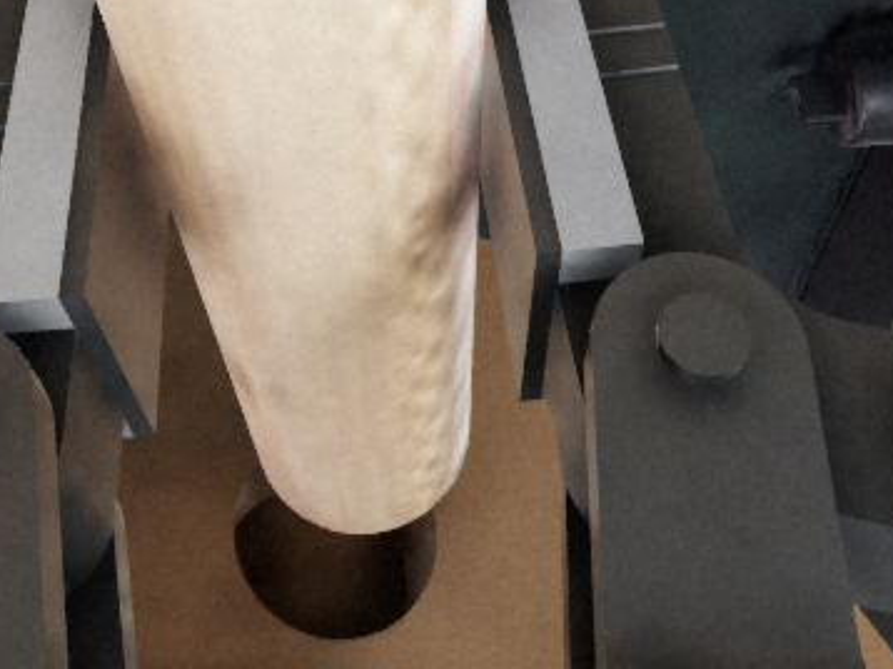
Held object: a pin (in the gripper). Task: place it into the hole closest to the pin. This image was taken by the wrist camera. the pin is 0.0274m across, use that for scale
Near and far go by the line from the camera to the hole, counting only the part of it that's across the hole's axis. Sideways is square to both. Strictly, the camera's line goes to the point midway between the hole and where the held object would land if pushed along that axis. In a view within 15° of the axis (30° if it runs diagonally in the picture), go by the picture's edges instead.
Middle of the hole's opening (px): [336, 529]

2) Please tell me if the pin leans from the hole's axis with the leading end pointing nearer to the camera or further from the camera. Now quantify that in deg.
Further, 8 deg

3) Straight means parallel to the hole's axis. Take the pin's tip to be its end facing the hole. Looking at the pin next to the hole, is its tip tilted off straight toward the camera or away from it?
Its tip is tilted off away from the camera.
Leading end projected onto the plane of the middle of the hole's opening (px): [332, 499]

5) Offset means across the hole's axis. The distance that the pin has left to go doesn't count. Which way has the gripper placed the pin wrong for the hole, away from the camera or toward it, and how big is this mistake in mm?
Away from the camera, 4 mm.

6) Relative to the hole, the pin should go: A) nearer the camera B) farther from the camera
A
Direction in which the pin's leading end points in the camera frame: [0.05, 0.62, 0.78]
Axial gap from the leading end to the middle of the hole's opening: 24 mm
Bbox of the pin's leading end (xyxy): [258, 330, 468, 536]
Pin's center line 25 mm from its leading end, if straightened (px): [402, 334]
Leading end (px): [363, 428]

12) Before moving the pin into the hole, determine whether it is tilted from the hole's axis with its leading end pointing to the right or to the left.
Right
